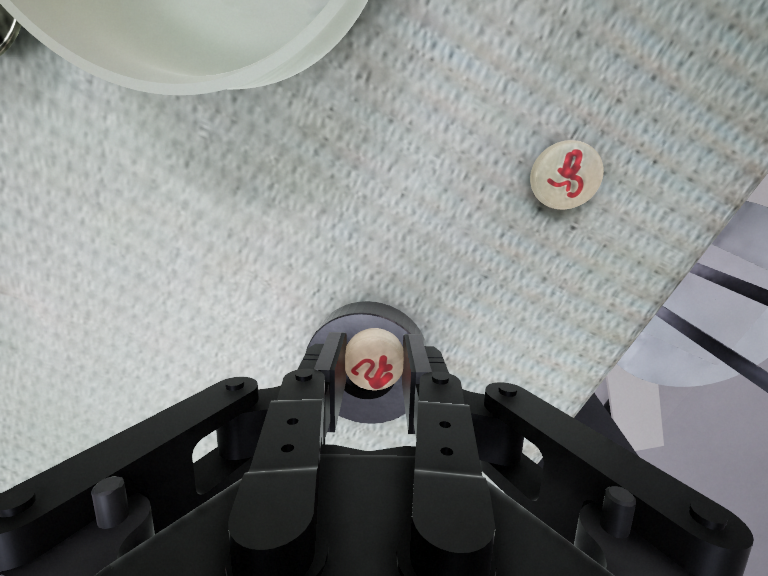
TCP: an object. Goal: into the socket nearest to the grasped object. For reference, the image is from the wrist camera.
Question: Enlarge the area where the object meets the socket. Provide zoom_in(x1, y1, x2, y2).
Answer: zoom_in(270, 230, 490, 450)
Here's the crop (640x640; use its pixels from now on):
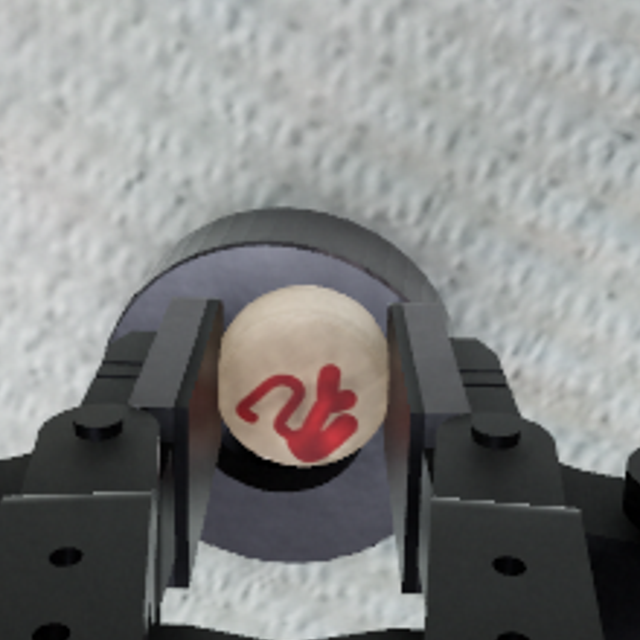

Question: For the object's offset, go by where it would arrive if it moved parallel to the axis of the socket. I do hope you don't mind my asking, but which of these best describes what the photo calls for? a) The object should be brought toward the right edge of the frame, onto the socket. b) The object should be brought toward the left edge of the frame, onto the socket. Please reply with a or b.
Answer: b

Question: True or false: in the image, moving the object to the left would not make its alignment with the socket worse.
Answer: True

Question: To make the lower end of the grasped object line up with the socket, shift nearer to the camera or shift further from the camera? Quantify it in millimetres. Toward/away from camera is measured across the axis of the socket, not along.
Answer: further, 14.9 mm

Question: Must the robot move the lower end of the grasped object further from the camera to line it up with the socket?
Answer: yes

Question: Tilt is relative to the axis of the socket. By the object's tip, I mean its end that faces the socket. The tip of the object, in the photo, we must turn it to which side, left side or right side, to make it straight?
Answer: right

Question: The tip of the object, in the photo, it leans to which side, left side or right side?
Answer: left

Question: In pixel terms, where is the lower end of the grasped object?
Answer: (305, 356)

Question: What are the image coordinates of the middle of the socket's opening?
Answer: (275, 412)

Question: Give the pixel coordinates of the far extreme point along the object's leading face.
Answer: (283, 425)

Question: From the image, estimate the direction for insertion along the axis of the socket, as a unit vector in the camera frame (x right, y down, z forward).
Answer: [0.12, -0.31, 0.94]

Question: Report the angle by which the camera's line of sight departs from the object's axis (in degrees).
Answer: 29 degrees

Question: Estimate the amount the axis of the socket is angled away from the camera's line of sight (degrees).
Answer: 32 degrees

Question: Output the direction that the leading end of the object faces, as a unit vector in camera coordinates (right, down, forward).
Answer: [0.00, -0.33, 0.94]

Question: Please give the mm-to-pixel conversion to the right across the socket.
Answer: 6.4

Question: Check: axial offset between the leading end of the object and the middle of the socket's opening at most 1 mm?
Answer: no

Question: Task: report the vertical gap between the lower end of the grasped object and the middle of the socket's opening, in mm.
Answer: 7.4 mm

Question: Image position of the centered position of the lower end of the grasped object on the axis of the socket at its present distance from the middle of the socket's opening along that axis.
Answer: (267, 437)

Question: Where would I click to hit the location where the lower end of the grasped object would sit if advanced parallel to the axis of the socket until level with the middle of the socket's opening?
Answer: (311, 333)
